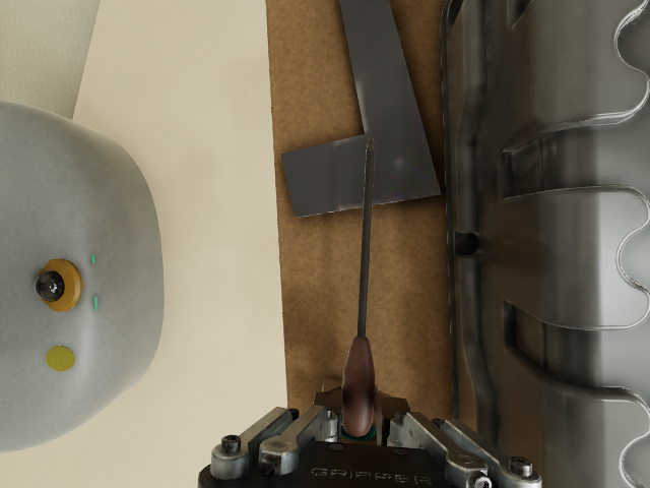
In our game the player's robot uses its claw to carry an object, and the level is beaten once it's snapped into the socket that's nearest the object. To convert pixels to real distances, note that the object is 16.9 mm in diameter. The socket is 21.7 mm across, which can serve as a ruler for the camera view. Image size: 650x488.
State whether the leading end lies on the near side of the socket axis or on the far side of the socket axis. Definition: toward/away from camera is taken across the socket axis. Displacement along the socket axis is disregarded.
Near side
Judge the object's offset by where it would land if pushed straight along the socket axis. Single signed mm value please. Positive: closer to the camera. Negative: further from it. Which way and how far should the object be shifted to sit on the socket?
-6
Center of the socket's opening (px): (355, 428)
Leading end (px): (356, 431)
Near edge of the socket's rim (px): (354, 439)
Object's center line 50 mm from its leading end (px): (361, 339)
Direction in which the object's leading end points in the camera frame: [-0.05, 1.00, 0.05]
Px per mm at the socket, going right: 1.8
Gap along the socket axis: 2 mm
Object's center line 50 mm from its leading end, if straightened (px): (368, 341)
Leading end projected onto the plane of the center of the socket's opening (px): (355, 434)
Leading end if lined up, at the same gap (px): (355, 425)
